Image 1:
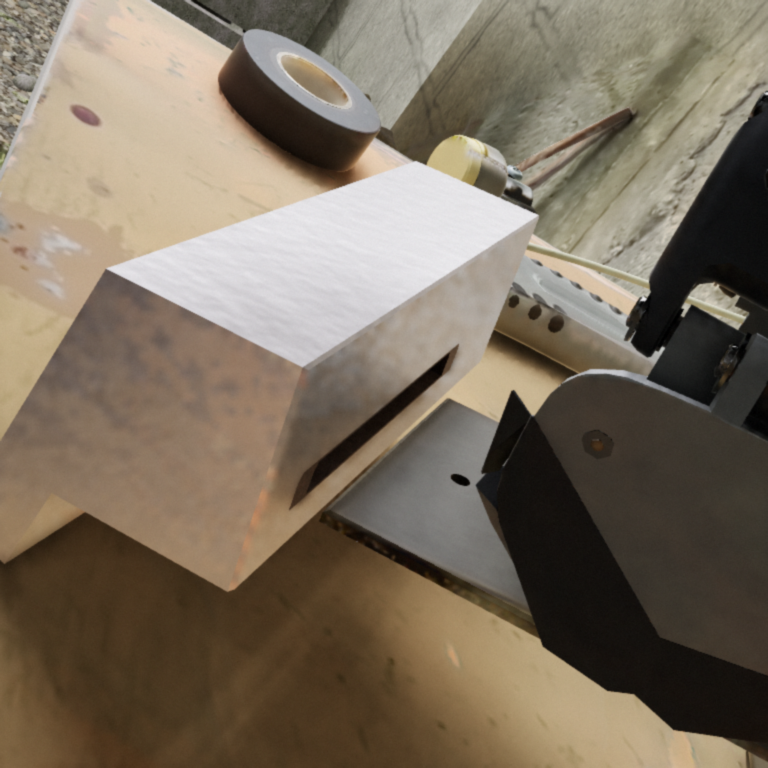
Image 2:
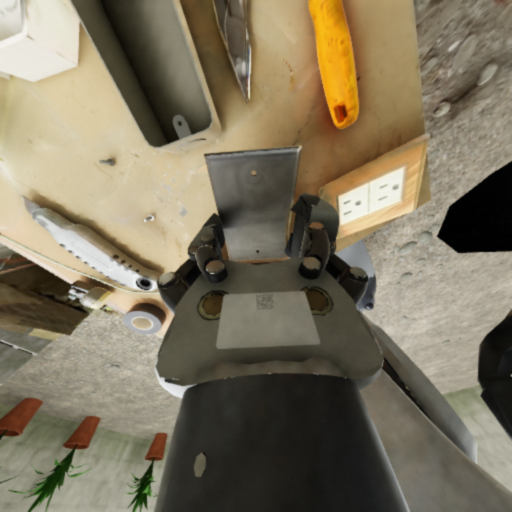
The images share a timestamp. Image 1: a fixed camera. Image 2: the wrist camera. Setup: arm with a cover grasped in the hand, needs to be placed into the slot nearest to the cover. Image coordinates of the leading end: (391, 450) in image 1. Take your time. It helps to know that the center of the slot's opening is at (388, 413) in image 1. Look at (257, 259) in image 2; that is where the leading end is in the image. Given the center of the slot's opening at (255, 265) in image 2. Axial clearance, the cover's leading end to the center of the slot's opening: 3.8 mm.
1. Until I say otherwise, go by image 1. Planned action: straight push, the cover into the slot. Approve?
Not yet. Shift the cover 6.0 mm toward the top of the picture. Then push it straight in.
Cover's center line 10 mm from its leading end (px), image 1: (436, 473)
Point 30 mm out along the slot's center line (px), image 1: (528, 483)
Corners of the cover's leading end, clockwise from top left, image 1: (322, 508), (447, 395), (443, 405), (317, 520)
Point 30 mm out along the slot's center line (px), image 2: (254, 246)
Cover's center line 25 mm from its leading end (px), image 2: (257, 243)
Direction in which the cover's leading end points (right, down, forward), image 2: [0.03, 0.69, 0.72]
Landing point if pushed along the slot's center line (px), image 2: (257, 261)
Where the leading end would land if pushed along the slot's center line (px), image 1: (373, 441)
